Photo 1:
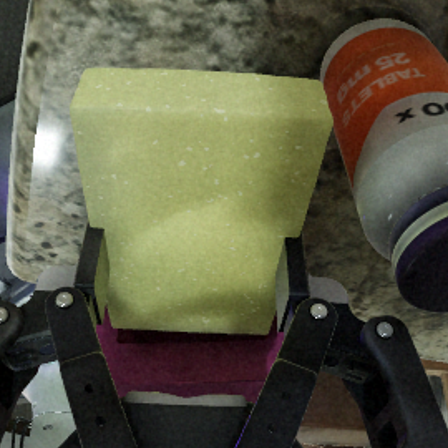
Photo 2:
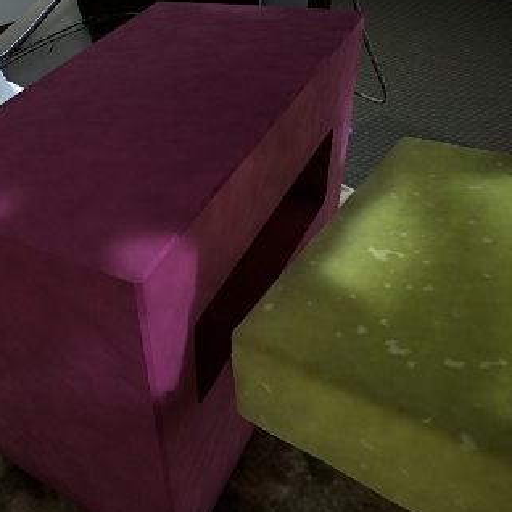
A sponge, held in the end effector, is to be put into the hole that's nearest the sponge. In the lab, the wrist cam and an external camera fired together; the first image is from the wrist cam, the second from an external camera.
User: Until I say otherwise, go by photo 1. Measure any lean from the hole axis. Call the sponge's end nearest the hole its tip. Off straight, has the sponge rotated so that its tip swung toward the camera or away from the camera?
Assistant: Away from the camera
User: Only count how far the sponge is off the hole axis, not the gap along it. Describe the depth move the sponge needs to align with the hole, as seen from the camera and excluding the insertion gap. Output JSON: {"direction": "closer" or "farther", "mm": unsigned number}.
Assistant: {"direction": "farther", "mm": 1.8}
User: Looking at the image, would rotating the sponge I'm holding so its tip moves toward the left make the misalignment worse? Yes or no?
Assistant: Yes
